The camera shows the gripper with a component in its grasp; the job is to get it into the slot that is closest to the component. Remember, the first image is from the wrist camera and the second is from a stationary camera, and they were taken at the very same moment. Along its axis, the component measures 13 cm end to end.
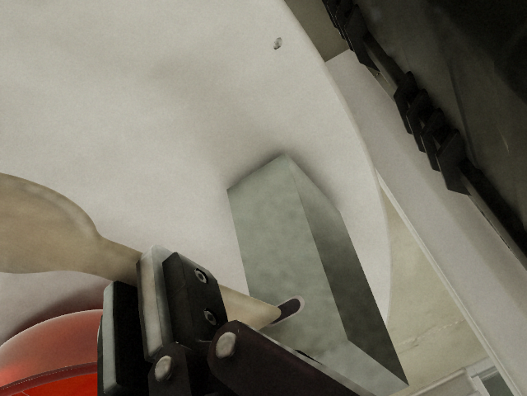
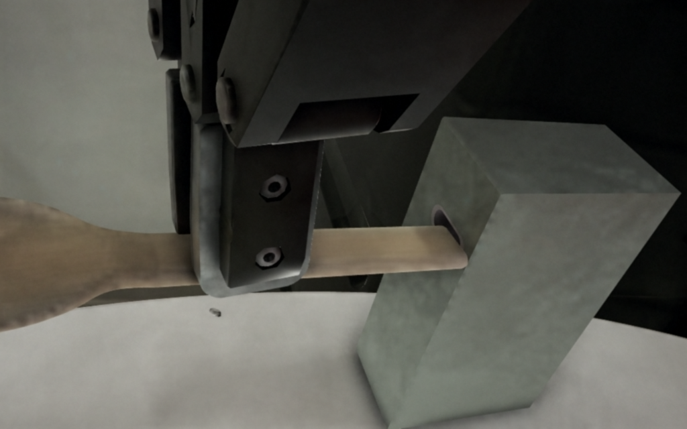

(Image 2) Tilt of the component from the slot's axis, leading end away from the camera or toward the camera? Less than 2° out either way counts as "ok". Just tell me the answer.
away
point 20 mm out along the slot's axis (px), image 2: (377, 234)
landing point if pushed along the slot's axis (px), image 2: (458, 246)
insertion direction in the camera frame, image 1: [0.54, 0.50, 0.68]
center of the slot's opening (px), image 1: (283, 311)
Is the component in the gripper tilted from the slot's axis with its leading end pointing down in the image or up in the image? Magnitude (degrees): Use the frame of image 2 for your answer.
0.3° down
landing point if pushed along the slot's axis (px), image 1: (269, 321)
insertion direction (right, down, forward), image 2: [0.93, -0.02, 0.37]
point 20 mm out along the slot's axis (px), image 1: (253, 290)
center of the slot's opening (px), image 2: (446, 231)
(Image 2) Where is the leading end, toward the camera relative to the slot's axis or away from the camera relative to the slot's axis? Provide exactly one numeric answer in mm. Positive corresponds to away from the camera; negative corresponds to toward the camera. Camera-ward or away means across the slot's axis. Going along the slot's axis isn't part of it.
-5.4
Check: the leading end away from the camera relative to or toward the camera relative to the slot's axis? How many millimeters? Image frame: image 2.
5.4 mm toward
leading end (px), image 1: (267, 319)
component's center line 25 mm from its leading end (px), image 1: (224, 304)
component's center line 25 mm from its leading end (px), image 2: (371, 249)
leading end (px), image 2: (454, 246)
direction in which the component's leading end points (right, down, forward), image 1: [0.59, 0.37, 0.71]
